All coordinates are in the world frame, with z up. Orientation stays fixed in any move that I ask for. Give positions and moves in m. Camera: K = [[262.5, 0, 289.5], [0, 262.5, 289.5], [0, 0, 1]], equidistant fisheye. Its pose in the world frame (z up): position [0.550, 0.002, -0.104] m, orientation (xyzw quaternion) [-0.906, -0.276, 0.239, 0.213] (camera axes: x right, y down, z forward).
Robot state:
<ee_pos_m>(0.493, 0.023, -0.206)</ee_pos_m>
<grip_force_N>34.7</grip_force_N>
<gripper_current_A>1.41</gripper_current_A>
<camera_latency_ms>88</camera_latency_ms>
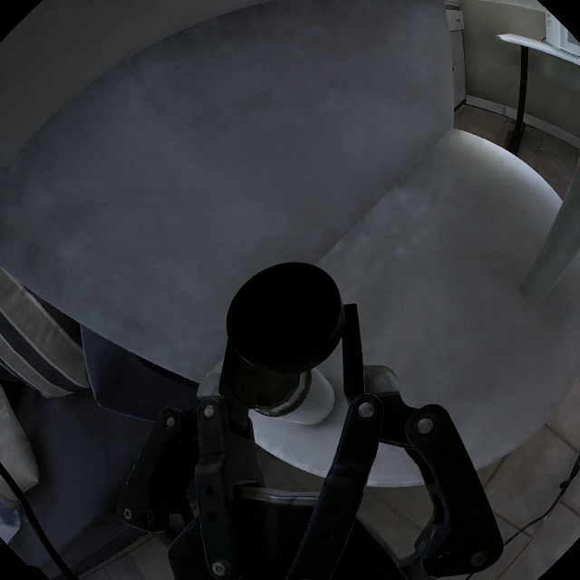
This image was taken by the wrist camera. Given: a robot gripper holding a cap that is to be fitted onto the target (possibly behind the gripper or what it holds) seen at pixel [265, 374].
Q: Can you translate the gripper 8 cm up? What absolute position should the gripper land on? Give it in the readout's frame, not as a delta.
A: (0.493, 0.023, -0.126)
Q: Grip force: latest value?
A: 34.7 N
